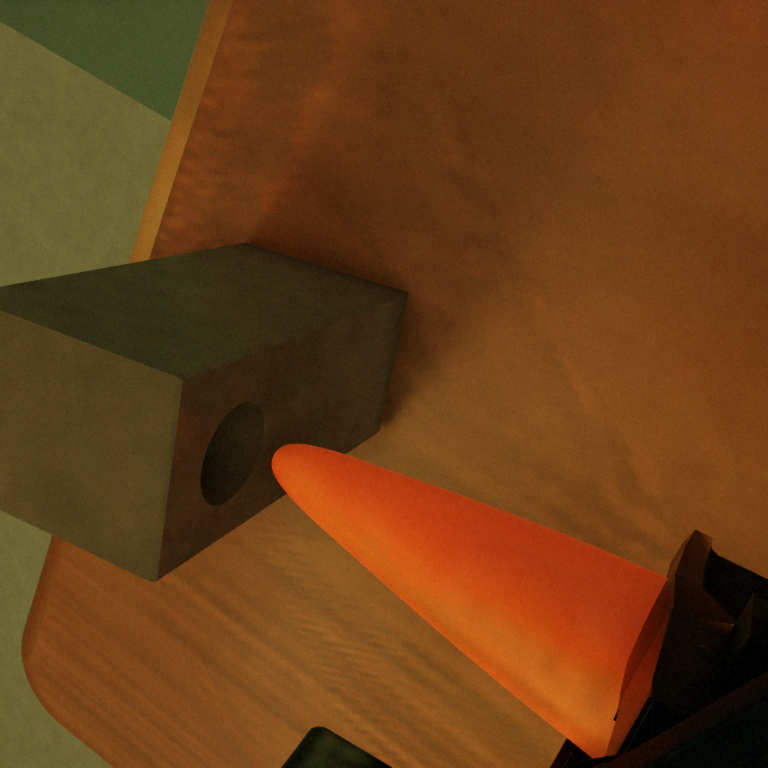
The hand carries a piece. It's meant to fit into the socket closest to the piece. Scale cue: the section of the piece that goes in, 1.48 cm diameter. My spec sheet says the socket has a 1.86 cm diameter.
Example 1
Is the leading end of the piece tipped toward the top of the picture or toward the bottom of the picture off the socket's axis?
up

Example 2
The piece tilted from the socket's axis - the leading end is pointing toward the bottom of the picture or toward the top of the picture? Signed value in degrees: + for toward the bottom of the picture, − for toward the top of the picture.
-8
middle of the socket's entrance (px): [233, 453]
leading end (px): [275, 454]
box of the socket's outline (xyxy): [200, 400, 264, 505]
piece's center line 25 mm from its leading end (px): [402, 529]
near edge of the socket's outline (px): [209, 443]
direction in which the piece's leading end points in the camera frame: [-0.83, -0.45, 0.33]
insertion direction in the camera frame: [-0.89, -0.31, 0.33]
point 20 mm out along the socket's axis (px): [337, 495]

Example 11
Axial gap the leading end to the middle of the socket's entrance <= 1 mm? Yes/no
no
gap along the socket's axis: 7.1 mm
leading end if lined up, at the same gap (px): [270, 467]
